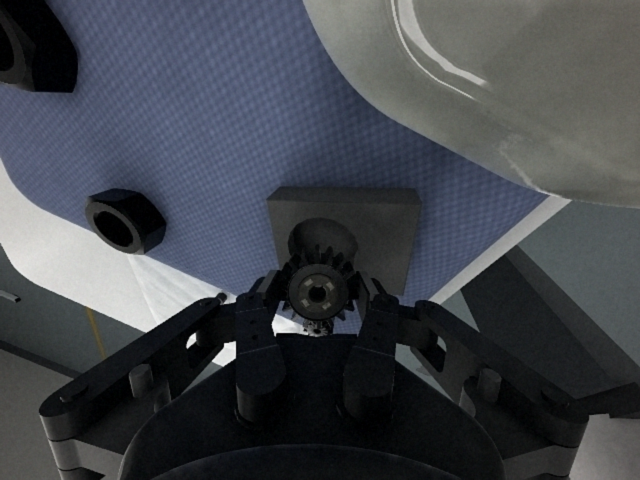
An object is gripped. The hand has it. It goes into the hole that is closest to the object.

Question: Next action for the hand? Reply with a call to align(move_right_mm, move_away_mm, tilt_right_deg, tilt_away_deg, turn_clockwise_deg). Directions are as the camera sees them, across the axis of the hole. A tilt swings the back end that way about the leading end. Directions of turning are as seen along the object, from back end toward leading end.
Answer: align(-3.8, -13.3, -5, 23, 0)
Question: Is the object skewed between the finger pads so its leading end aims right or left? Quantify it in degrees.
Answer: Right, 0.1°
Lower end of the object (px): (318, 280)
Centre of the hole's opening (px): (322, 249)
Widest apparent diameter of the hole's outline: 72 px
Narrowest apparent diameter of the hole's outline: 58 px
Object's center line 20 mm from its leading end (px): (317, 292)
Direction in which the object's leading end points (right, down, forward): [0.00, -0.19, 0.98]
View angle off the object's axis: 21.4°
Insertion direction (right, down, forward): [0.19, -0.53, 0.83]
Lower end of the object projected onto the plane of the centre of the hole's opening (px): (322, 264)
